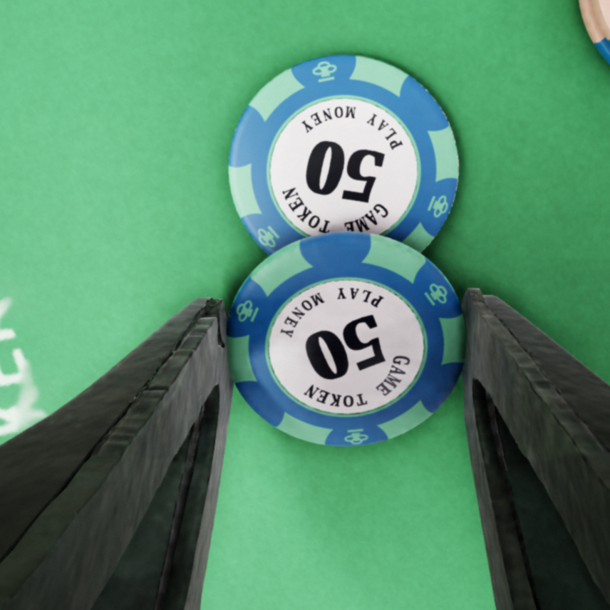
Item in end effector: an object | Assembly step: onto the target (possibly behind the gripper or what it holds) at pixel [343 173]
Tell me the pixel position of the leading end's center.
(346, 338)
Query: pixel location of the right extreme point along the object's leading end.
(464, 335)
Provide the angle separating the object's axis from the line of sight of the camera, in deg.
34°
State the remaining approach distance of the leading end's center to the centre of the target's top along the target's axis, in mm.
Hard to tell when looking along the axis: probably 0 to 11 mm. A side view would help.
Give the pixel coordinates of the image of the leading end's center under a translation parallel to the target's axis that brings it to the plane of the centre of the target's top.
(346, 322)
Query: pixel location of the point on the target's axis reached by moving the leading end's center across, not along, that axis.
(343, 179)
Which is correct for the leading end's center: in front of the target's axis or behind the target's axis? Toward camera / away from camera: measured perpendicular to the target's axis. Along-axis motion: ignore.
behind
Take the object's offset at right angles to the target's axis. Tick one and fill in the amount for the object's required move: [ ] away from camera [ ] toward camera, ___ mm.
Toward camera, 27.2 mm
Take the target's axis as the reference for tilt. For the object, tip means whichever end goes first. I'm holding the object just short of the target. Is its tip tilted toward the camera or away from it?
Toward the camera.
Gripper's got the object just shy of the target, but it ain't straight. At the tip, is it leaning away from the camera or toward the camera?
Toward
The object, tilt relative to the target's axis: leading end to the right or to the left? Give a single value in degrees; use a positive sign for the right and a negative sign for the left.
0
